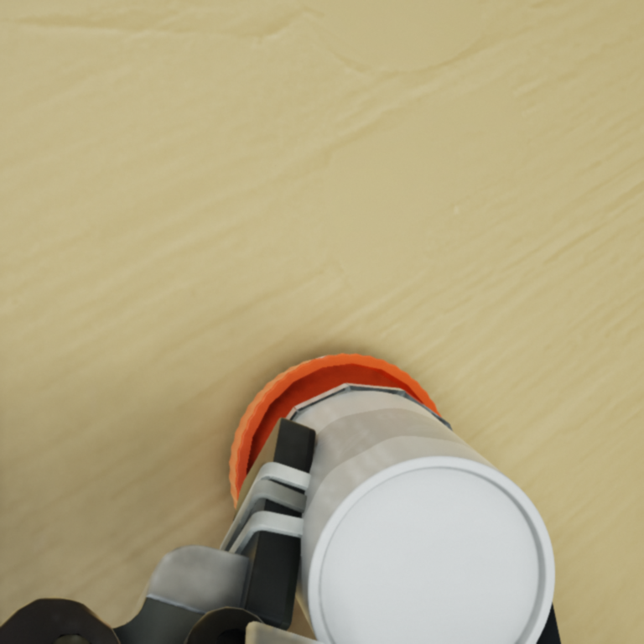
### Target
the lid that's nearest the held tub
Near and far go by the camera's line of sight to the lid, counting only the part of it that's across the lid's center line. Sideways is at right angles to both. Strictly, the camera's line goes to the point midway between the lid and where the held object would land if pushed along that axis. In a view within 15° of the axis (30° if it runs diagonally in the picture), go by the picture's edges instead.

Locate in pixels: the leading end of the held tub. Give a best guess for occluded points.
[360, 489]

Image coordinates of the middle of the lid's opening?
[349, 470]

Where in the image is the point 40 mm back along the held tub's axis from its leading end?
[416, 559]

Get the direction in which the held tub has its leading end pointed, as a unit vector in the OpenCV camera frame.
[-0.16, -0.03, 0.99]

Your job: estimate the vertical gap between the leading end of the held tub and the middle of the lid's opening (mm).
7 mm

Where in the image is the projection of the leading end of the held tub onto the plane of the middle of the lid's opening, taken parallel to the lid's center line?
[347, 484]

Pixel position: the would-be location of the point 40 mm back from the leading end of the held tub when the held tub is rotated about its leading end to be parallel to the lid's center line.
[461, 529]

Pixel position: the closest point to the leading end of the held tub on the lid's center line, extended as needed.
[362, 474]

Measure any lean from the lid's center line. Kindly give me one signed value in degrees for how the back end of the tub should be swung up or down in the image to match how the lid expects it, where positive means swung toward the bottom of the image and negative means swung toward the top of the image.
-9.5°

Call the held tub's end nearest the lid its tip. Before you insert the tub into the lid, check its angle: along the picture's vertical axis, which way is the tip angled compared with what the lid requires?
Up

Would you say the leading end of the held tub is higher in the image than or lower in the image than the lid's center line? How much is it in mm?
lower, 3 mm

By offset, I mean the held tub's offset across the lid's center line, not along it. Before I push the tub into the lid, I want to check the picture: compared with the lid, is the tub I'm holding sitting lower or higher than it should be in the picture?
lower

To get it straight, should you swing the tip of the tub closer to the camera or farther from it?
closer

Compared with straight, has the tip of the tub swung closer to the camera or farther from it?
farther
